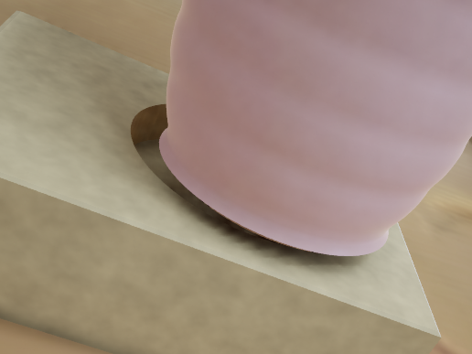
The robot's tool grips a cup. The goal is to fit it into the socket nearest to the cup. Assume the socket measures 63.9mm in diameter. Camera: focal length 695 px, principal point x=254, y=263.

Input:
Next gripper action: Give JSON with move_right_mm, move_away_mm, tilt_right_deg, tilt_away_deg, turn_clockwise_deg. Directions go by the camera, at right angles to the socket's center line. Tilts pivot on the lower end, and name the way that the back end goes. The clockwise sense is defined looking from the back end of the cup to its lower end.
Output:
{"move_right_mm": -7.3, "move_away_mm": 9.1, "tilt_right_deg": 3, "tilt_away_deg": -1, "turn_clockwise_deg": 0}
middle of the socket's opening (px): x=250, y=170
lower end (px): x=274, y=187
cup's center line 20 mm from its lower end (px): x=308, y=114
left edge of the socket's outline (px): x=138, y=112
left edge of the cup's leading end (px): x=164, y=136
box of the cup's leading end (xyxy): [158, 127, 383, 261]
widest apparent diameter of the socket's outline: 252 px
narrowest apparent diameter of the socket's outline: 101 px
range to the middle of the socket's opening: 18.0 cm
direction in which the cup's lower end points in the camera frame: [-0.38, 0.79, 0.48]
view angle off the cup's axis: 67 degrees
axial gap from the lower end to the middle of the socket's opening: 2.7 mm
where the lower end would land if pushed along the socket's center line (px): x=269, y=196
